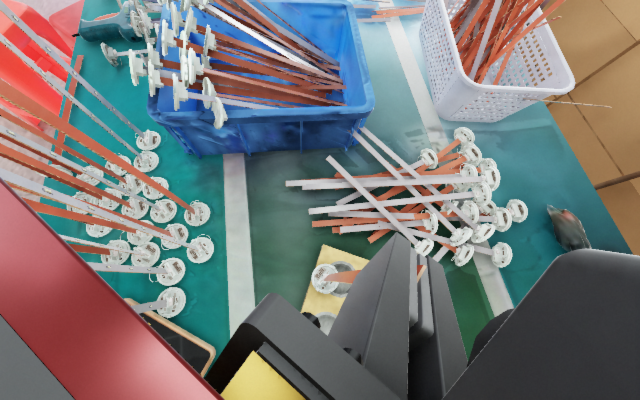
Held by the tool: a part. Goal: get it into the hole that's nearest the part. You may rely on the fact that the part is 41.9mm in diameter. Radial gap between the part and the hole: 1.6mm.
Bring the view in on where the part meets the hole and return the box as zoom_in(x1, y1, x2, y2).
zoom_in(260, 240, 370, 350)
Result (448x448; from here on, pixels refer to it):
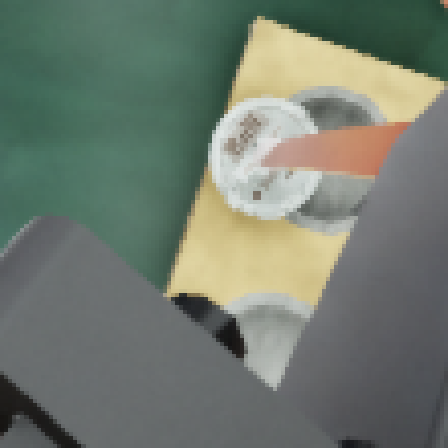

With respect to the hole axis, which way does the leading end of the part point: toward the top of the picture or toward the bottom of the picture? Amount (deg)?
0.5° up

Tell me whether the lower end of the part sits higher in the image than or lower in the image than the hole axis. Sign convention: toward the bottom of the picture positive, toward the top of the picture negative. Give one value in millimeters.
-0.8
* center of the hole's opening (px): (329, 157)
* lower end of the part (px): (266, 155)
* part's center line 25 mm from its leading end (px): (271, 156)
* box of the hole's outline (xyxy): [270, 96, 387, 223]
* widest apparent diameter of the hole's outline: 127 px
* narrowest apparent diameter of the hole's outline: 116 px
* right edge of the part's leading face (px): (322, 155)
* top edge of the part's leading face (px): (265, 96)
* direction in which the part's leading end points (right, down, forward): [-0.06, 0.32, 0.95]
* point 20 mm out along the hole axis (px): (338, 157)
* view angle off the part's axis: 4.7°

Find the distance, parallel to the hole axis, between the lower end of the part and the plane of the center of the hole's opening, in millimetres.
Can't tell exactly from nearly end-on: roughly 0 to 21 mm. A side view would help.
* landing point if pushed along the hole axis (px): (264, 155)
